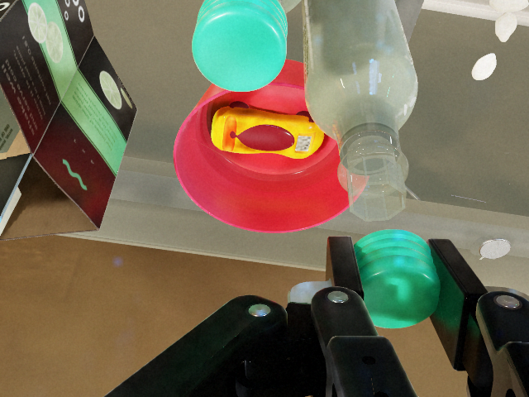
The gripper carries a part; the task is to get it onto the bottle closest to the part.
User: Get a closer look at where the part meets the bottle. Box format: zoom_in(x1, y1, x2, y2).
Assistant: zoom_in(260, 130, 500, 370)
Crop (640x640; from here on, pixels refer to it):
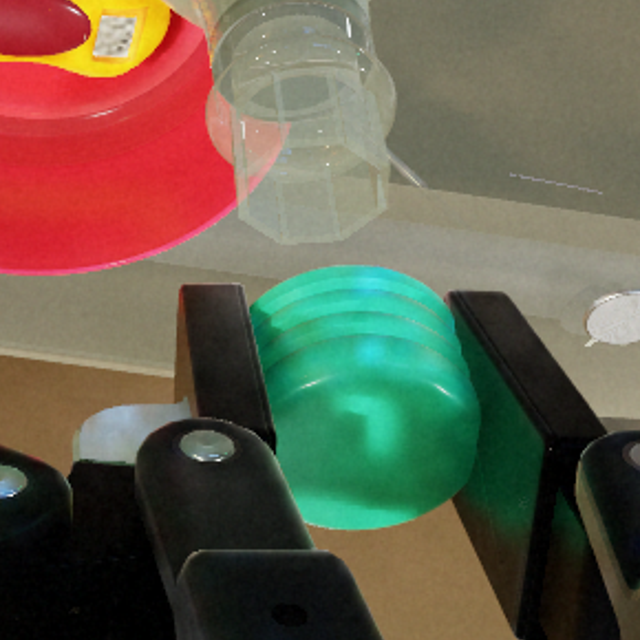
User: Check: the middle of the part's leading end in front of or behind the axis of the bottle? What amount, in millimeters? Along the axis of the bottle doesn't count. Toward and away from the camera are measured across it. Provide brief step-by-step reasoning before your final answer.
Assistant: Leading end at [341, 347], bottle at [312, 192]
Gap along the axis ≈ 27.4 mm
Pushed straight on, it lands at [314, 179]
Its miss has a component of 12.4 px toward the viewer
Scale that way ≈ 5.46 px/mm
Offset = 12.4 / 5.46 = 2.3 mm
Answer: In front, 2.3 mm
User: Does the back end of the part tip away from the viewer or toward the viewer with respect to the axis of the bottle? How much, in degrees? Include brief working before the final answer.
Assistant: If it were straight, the part would be seen about 52° from end-on
It's seen about 43° from end-on
Its back end leans 52 - 43 = 9° toward the viewer, so its leading end points away from the viewer
Answer: Toward, 9°
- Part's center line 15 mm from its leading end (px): [360, 443]
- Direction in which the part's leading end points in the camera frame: [0.05, -0.59, 0.81]
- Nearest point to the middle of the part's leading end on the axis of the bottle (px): [338, 360]
